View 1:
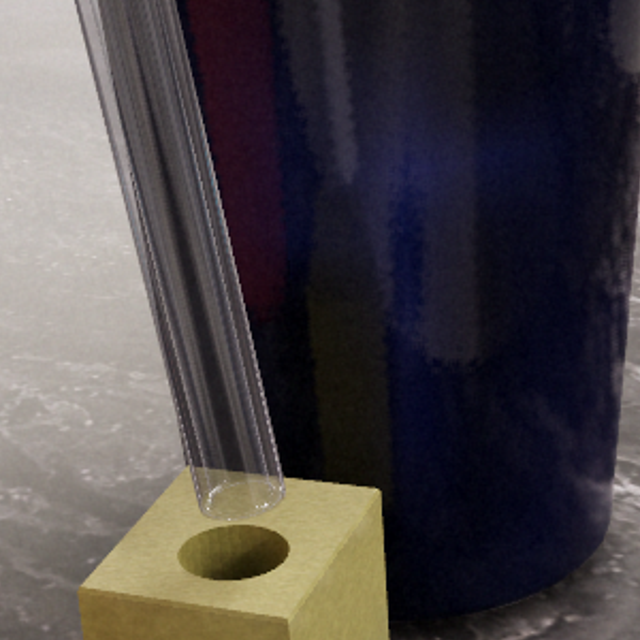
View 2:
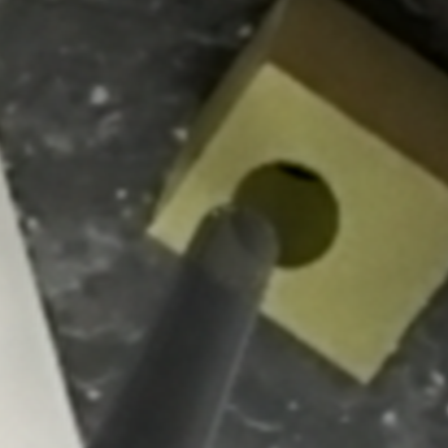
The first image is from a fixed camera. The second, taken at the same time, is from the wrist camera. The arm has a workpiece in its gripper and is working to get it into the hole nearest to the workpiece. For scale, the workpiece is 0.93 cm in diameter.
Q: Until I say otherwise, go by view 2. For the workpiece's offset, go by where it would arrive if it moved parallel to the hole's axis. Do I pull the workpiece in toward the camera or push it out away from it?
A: Pull it in toward the camera, 2.1 mm.

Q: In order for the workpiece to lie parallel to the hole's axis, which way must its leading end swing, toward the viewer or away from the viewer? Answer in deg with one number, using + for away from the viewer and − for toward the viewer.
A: -7.4
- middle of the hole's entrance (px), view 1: [233, 552]
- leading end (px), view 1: [242, 499]
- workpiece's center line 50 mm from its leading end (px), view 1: [135, 44]
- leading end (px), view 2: [234, 247]
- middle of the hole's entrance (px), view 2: [284, 215]
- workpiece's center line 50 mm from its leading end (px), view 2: [185, 366]
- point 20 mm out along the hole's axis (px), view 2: [265, 279]
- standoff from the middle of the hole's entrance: 8.6 mm
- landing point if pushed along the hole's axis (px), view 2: [243, 220]
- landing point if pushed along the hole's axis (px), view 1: [248, 571]

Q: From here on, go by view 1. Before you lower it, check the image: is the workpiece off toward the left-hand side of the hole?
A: No

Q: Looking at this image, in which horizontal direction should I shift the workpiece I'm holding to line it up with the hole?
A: To the left.

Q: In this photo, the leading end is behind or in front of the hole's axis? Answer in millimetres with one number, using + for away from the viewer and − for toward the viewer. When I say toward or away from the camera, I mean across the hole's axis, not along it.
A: -4.4

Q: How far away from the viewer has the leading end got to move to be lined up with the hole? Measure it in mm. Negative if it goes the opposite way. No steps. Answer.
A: +4.4
